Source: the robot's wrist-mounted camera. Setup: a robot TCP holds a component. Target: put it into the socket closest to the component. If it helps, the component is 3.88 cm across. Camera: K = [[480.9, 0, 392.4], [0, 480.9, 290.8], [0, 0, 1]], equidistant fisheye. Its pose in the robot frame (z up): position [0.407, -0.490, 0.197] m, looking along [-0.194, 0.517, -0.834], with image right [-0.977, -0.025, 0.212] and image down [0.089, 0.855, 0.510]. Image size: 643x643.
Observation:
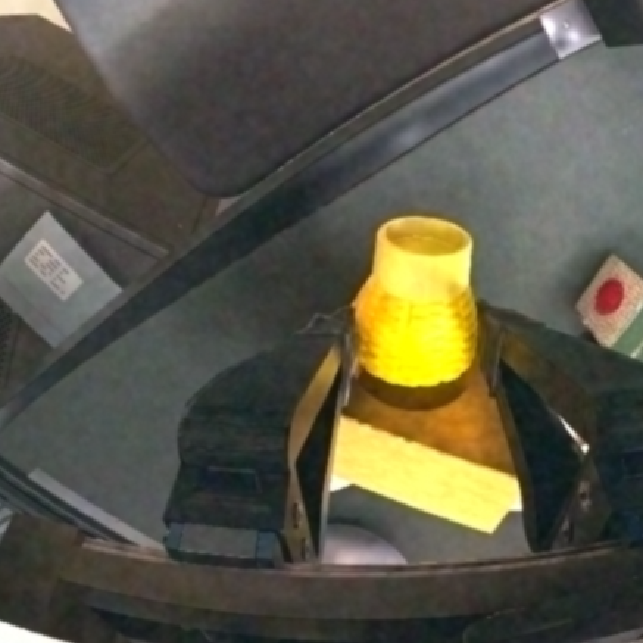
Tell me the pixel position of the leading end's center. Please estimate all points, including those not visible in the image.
[412, 348]

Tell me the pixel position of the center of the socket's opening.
[413, 358]

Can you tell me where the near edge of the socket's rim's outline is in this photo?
[405, 410]

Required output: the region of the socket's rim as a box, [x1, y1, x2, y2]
[350, 314, 474, 410]

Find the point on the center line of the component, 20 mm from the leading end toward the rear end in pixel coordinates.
[418, 294]

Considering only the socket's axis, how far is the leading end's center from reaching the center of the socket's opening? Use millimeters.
5 mm

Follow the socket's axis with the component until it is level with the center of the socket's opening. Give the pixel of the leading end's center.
[411, 358]

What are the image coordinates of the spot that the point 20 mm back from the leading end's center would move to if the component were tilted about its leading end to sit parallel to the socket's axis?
[419, 302]

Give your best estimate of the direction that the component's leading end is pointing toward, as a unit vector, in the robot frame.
[0.03, 1.00, -0.01]

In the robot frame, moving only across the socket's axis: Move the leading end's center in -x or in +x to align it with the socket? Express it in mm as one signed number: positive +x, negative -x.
-1

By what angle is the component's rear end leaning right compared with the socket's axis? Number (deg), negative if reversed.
-2

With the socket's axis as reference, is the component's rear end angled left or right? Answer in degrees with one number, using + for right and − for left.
-2

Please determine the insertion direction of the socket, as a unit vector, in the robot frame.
[0.00, 0.98, -0.20]

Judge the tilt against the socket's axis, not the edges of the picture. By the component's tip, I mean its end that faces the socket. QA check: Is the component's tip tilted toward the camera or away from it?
The tip is tilted 11° toward the camera.

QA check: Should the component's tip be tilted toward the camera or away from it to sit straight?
The tip should be tilted 11° away from the camera.

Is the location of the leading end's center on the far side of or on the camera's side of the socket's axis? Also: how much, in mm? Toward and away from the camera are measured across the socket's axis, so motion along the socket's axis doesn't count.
0 mm
